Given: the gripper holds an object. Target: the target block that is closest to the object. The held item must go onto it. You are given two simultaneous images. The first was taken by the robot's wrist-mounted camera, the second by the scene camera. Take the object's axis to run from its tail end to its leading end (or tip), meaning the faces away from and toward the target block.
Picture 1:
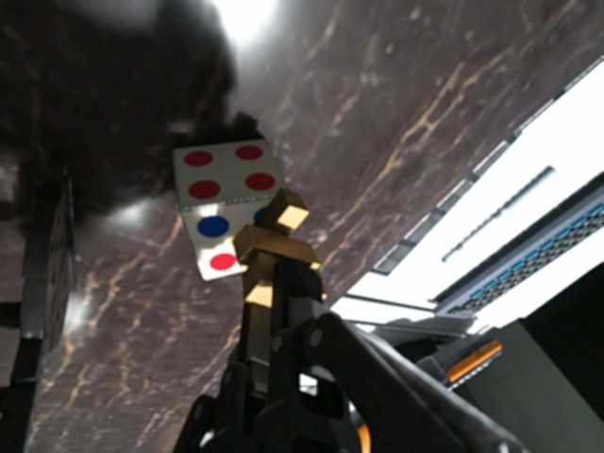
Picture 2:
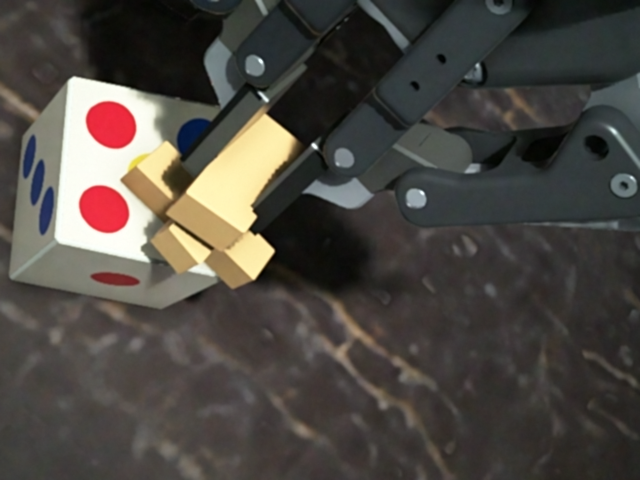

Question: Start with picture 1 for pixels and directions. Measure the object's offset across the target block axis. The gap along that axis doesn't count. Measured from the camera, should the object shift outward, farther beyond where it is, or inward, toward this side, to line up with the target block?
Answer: Inward
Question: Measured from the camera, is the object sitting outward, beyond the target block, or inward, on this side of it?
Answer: Outward
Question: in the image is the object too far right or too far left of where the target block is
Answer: too far left
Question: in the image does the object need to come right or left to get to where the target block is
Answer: right
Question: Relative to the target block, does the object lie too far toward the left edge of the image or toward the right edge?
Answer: It lies too far toward the left edge.
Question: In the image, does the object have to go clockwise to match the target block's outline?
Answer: Yes.
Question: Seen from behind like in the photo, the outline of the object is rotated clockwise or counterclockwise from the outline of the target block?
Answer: counterclockwise
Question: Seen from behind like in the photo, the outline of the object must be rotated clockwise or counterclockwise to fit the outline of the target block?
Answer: clockwise
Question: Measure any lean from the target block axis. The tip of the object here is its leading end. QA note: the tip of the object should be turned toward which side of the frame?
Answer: Left
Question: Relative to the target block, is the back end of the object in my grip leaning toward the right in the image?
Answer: No
